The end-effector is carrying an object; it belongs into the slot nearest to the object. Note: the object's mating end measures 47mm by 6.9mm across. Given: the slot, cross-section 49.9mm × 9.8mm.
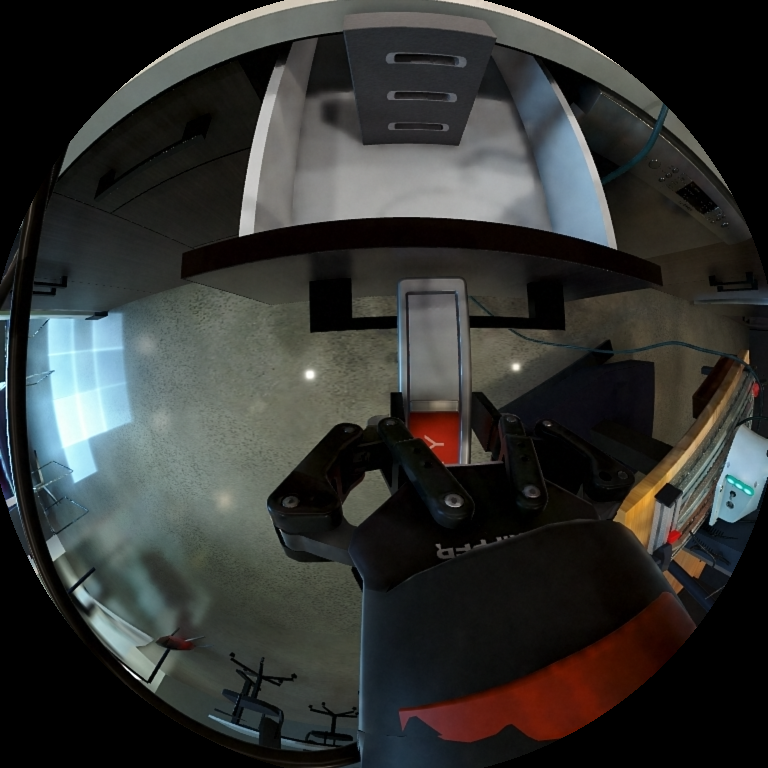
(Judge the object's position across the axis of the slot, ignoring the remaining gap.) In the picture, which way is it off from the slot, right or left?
left
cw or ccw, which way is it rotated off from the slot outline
ccw
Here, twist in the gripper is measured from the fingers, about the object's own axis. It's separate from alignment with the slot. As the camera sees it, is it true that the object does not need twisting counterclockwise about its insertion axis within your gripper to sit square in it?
Yes
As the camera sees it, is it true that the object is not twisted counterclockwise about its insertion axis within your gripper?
No
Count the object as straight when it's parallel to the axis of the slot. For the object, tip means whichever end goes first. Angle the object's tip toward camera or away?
toward
